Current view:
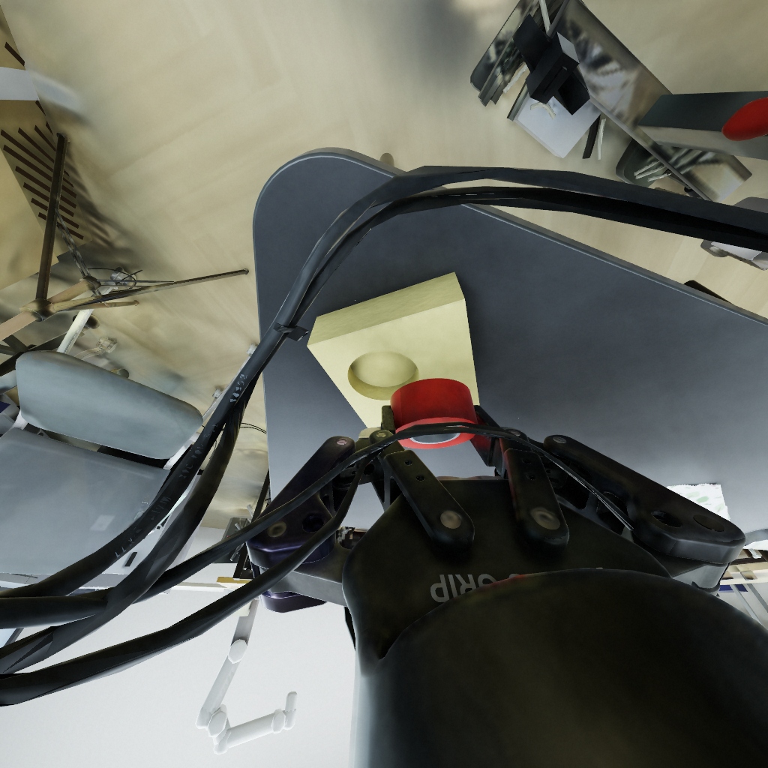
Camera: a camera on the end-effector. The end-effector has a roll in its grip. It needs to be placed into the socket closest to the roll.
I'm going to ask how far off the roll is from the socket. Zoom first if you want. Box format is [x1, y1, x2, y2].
[270, 270, 560, 560]
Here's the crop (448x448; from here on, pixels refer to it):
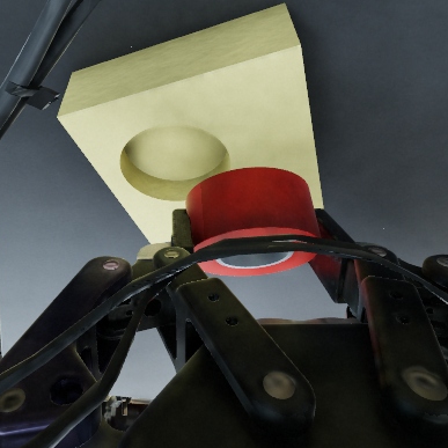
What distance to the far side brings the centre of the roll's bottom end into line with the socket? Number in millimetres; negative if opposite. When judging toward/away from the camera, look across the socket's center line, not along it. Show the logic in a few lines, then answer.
Leading end at [246, 200], socket at [175, 166]
Gap along the axis ≈ 24.9 mm
Pushed straight in, it lands at [240, 158]
Its miss has a component of 5.1 px to the near side
Scale that way ≈ 1.48 px/mm
Offset = 5.1 / 1.48 = 3.4 mm
Answer: 3.4
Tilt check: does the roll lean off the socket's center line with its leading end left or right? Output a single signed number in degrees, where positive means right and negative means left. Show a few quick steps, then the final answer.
Leading end at [246, 200]
20 mm back along its center line: [252, 244]
If it were straight, that would be at [251, 240]
The difference has a component of 1.6 px right
At about 2.59 px/mm, that's 1.6 / 2.59 = 0.6 mm
Its tail end leans asin(0.6 / 20) = 2° that way, so its leading end points left
Answer: -2
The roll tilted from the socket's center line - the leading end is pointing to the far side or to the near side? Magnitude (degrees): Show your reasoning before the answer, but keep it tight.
If it were straight, the roll would be seen about 52° from end-on
It's seen about 62° from end-on
Its tail end leans 62 - 52 = 10° to the far side, so its leading end points to the near side
Answer: 10° to the near side
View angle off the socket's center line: 46°
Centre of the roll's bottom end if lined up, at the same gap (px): [173, 208]
